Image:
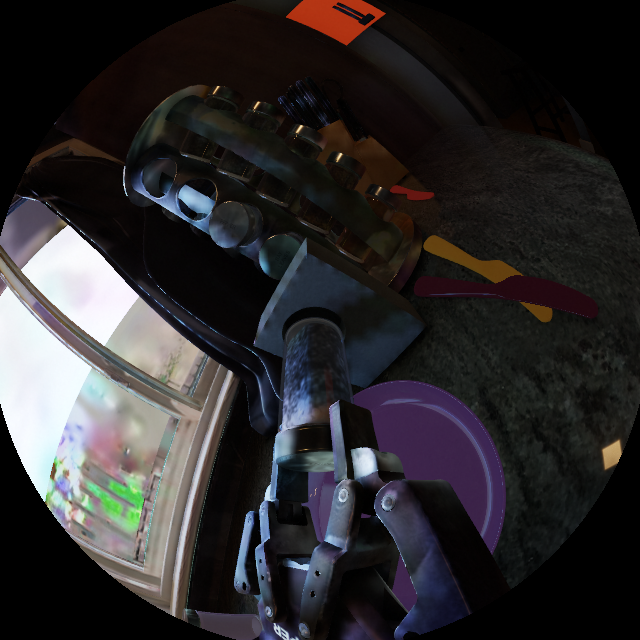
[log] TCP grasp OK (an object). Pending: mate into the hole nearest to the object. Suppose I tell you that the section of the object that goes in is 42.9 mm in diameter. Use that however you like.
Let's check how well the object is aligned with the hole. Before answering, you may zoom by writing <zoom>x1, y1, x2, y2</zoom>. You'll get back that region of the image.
<zoom>200, 260, 430, 490</zoom>
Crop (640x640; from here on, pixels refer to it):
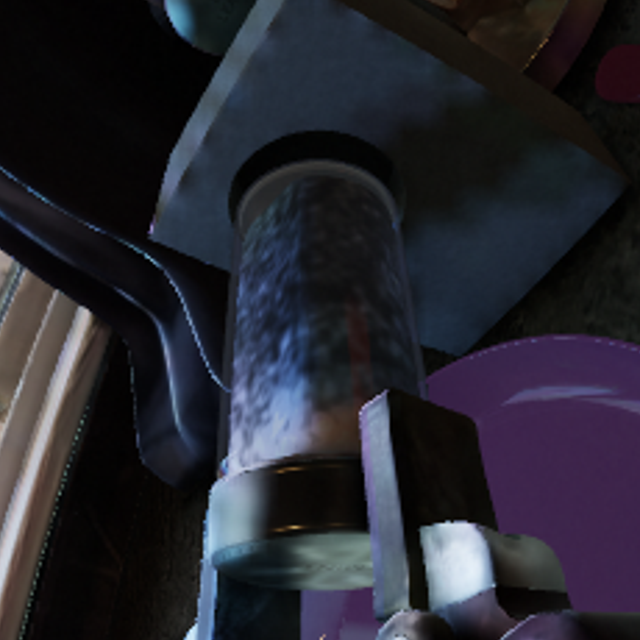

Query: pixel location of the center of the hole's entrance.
[317, 207]

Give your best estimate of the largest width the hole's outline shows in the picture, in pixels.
177

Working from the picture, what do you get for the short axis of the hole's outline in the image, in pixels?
142

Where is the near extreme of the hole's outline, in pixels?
[312, 130]

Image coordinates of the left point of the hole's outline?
[228, 213]

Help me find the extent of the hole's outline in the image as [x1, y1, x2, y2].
[228, 130, 405, 272]

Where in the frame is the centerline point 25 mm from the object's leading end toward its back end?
[319, 289]

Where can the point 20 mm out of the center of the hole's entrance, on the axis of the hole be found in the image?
[320, 256]

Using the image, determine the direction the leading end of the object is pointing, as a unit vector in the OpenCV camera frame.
[-0.05, -0.63, 0.77]

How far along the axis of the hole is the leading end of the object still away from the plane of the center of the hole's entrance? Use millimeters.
4 mm

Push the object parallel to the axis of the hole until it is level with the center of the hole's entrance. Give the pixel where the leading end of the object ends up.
[316, 207]

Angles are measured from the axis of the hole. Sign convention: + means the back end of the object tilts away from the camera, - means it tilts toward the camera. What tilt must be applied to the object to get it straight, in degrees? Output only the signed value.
-6

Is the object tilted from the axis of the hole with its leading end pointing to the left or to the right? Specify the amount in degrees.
1 degree right

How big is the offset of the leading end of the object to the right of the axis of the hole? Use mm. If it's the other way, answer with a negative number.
0
